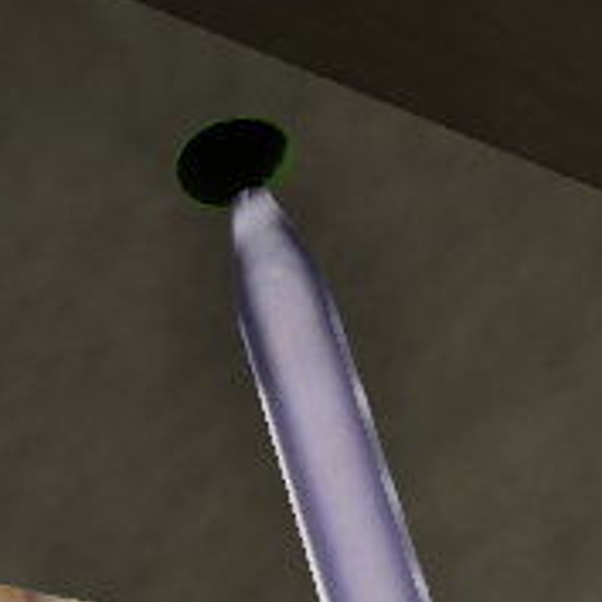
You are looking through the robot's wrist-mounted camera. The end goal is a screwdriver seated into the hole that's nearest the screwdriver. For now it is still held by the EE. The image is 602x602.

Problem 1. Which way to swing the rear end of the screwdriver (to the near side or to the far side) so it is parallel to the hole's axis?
near side
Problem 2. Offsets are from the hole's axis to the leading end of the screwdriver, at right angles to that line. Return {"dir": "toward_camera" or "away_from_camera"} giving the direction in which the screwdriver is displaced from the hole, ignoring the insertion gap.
{"dir": "toward_camera"}
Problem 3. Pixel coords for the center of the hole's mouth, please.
(235, 163)
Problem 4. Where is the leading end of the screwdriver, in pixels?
(252, 201)
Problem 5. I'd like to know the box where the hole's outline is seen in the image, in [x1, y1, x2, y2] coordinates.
[177, 118, 292, 206]
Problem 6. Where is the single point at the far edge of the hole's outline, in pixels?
(248, 203)
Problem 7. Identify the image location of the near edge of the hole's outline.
(220, 121)
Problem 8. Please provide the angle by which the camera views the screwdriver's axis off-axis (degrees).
50°
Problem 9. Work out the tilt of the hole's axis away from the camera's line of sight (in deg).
46°
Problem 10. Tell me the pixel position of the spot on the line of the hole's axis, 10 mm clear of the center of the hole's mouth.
(279, 293)
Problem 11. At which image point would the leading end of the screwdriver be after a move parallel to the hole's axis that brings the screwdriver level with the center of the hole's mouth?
(230, 137)
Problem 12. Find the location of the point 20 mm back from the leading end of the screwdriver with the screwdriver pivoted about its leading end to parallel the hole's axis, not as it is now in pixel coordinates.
(348, 481)
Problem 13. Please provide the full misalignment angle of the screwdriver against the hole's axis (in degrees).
3°
